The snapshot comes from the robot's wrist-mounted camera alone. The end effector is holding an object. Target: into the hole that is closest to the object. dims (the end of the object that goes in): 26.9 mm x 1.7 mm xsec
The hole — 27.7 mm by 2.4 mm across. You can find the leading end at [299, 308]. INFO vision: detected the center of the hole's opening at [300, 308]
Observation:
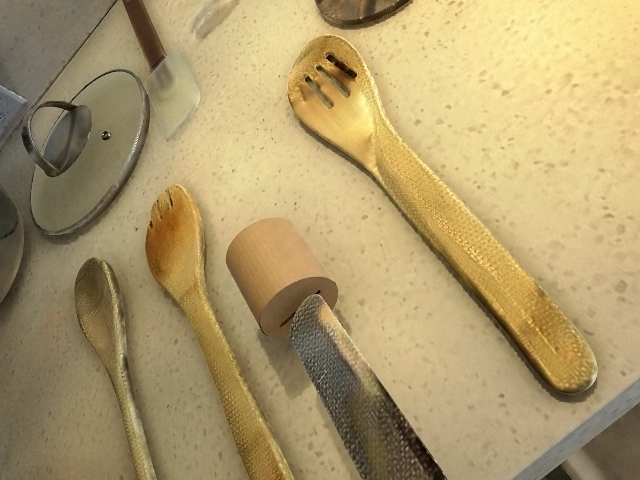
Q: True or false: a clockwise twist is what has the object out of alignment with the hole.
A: False
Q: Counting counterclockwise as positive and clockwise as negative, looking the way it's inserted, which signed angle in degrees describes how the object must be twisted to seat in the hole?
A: -13°
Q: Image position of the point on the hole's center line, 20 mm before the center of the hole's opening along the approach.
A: [318, 338]
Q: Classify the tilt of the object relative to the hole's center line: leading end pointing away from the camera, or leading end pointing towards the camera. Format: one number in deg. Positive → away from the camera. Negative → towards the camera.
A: 19
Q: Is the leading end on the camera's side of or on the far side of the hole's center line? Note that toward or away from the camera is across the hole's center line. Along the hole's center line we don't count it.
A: Camera's side
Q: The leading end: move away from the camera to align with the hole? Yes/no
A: Yes
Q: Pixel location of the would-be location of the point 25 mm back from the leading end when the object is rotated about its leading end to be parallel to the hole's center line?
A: [322, 346]
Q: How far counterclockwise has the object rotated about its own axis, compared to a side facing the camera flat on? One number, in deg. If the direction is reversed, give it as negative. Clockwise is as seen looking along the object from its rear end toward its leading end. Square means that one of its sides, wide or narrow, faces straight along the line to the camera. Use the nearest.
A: 29
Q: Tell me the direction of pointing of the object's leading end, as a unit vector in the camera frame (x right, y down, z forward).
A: [-0.34, -0.39, 0.85]
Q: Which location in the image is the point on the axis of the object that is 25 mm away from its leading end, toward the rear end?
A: [316, 335]
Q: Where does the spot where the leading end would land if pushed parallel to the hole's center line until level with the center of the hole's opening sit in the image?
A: [296, 303]
